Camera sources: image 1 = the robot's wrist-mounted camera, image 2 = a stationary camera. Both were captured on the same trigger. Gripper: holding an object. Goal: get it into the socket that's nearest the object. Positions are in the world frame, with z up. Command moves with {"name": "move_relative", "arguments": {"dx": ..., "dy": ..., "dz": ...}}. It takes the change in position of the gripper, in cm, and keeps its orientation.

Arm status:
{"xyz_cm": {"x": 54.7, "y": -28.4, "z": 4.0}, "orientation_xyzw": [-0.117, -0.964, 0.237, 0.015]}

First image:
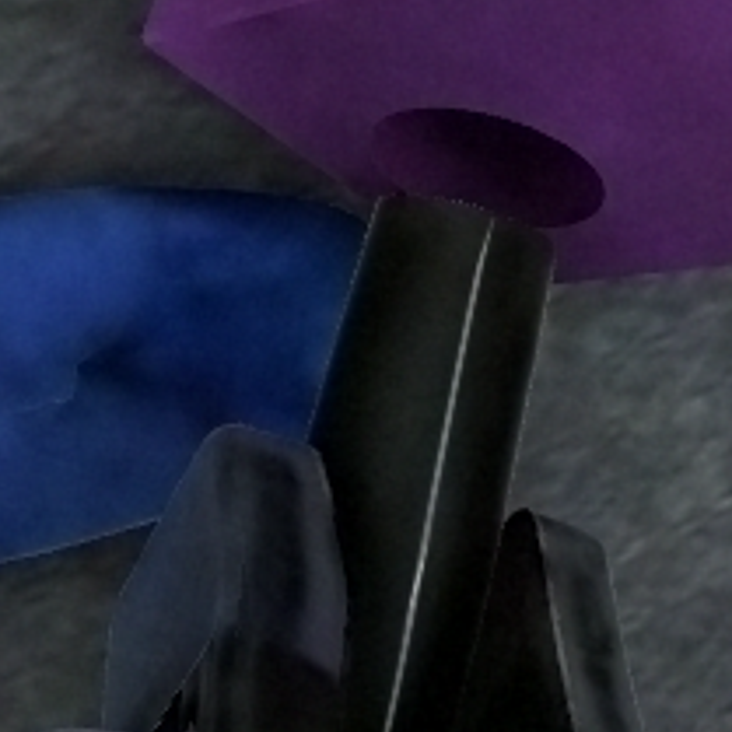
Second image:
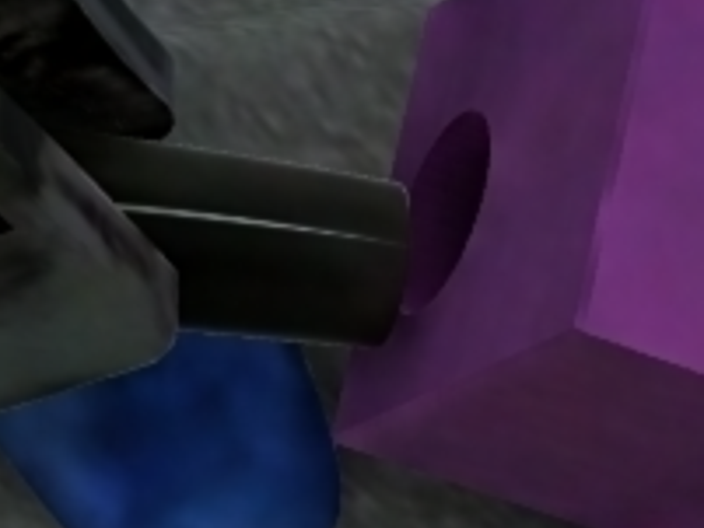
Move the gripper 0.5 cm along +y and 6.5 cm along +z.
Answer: {"name": "move_relative", "arguments": {"dx": 0.0, "dy": 0.5, "dz": 6.5}}
